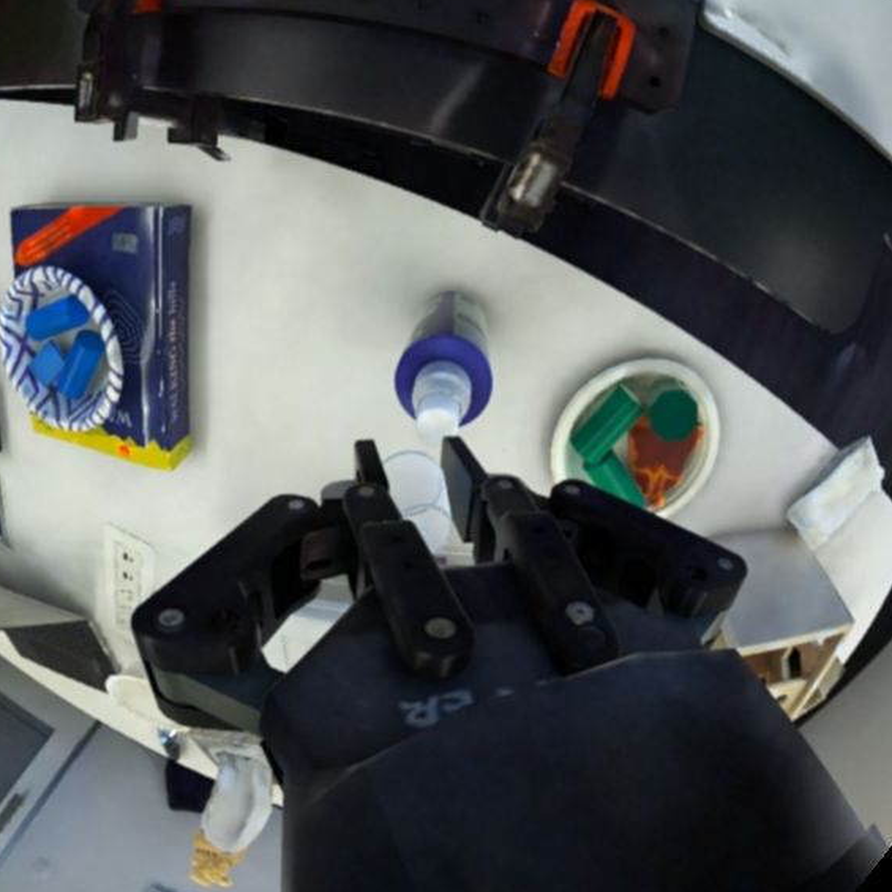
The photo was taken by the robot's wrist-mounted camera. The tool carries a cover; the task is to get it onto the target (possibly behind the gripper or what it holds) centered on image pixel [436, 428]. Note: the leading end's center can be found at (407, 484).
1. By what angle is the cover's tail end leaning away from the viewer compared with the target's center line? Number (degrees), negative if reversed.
-7
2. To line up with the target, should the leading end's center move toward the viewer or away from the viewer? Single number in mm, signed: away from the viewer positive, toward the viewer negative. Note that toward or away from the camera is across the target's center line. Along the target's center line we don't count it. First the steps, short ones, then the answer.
Leading end at (407, 484), target at (436, 428)
Gap along the axis ≈ 36.2 mm
Pushed straight on, it lands at (418, 438)
Its miss has a component of 13.0 px away from the viewer
Scale that way ≈ 2.19 px/mm
Offset = 13.0 / 2.19 = 5.9 mm
Answer: -5.9
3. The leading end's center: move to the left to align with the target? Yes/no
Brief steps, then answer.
Leading end at (407, 484), target at (436, 428)
Gap along the axis ≈ 36.2 mm
Pushed straight on, it lands at (418, 438)
Its miss has a component of 15.0 px to the left
Scale that way ≈ 2.42 px/mm
Offset = 15.0 / 2.42 = 6.2 mm
Answer: No
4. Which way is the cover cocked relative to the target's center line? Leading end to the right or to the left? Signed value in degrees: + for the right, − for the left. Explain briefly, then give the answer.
Leading end at (407, 484)
30 mm back along its center line: (421, 529)
If it were straight, that would be at (394, 536)
The difference has a component of 25.3 px to the right
At about 3.33 px/mm, that's 25.3 / 3.33 = 7.6 mm
Its tail end leans asin(7.6 / 30) = 15° that way, so its leading end points to the left
Answer: -15
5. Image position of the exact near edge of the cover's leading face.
(413, 450)
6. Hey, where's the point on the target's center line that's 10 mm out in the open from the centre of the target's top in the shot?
(434, 439)
